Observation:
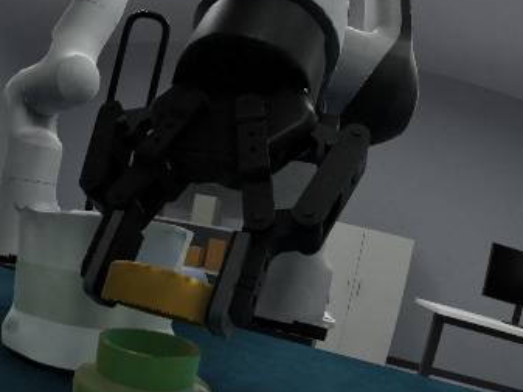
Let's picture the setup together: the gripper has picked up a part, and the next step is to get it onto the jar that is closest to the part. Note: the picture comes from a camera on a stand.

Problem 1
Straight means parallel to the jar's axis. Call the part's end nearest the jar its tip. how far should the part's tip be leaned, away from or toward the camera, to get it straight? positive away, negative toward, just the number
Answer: +14°

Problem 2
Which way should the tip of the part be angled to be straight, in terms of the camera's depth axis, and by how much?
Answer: Away from the camera, 14°

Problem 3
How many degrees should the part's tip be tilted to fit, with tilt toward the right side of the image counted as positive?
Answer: 6°

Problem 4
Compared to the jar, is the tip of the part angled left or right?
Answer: Left.
